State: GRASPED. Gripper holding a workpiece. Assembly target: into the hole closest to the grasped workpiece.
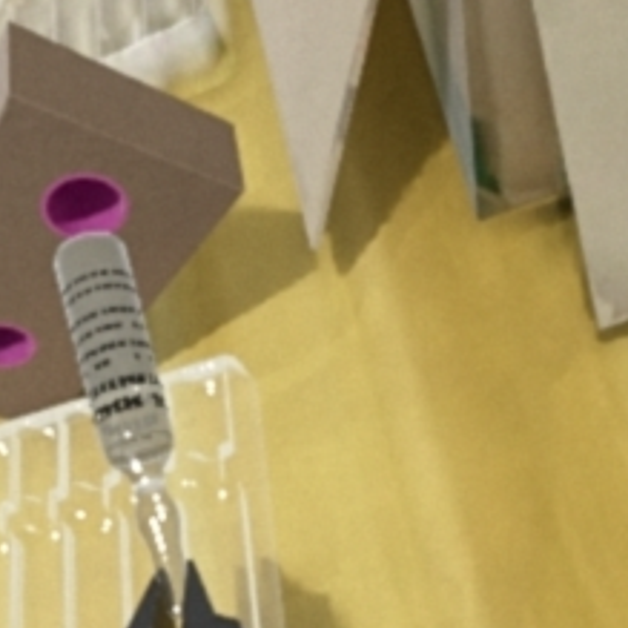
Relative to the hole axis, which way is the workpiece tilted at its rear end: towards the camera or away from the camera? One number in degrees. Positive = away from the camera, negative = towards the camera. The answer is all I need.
13
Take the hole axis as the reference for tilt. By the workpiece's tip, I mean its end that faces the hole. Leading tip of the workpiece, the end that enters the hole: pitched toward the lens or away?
Toward the lens
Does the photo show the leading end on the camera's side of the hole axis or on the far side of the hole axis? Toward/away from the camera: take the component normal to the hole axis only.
Far side
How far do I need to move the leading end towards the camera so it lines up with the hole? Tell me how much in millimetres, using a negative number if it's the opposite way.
6.1
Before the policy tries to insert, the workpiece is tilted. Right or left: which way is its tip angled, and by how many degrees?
Left, 10 degrees
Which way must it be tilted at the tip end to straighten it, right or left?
right
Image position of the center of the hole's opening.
(85, 208)
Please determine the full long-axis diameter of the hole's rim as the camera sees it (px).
78
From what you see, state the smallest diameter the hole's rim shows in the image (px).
59
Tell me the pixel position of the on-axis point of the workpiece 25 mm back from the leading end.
(112, 343)
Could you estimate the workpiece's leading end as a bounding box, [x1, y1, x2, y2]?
[53, 230, 122, 269]
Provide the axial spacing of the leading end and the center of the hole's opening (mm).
7.6
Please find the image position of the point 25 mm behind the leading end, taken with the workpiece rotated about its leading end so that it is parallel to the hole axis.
(93, 333)
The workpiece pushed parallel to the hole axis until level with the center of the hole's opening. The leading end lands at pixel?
(86, 227)
